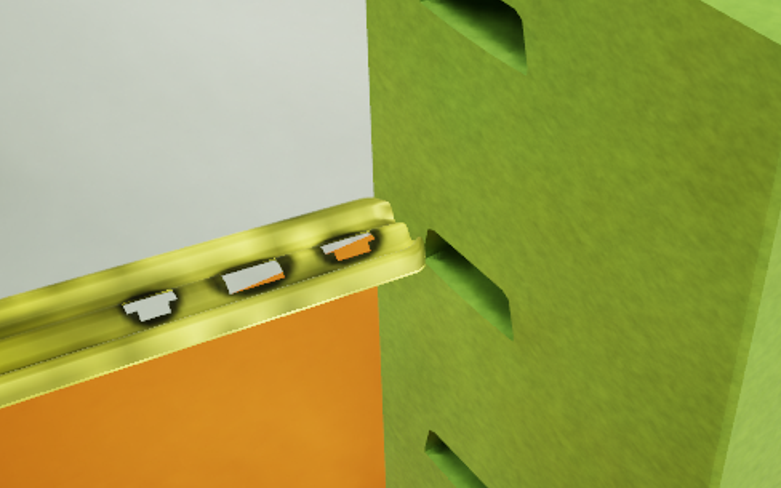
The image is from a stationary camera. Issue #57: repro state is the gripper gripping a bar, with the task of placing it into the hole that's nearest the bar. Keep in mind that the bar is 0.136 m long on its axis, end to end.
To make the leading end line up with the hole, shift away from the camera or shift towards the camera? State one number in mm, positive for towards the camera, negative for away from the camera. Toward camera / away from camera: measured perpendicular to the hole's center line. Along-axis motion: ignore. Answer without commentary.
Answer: -9.0
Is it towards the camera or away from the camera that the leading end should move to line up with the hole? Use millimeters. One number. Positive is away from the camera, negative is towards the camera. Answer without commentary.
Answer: 9.0
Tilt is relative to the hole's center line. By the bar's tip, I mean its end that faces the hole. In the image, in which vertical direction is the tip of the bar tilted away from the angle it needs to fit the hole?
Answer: Down
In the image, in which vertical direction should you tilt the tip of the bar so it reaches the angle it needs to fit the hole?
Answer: Up
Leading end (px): x=404, y=226
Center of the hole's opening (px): x=466, y=280
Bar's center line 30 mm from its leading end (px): x=134, y=307
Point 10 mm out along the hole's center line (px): x=397, y=314
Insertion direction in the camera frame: [0.76, -0.36, 0.55]
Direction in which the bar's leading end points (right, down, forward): [0.80, -0.25, 0.54]
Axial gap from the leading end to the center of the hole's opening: 8.7 mm
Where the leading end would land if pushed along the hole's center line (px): x=467, y=198
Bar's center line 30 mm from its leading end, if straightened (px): x=148, y=341
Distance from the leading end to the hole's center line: 12.5 mm
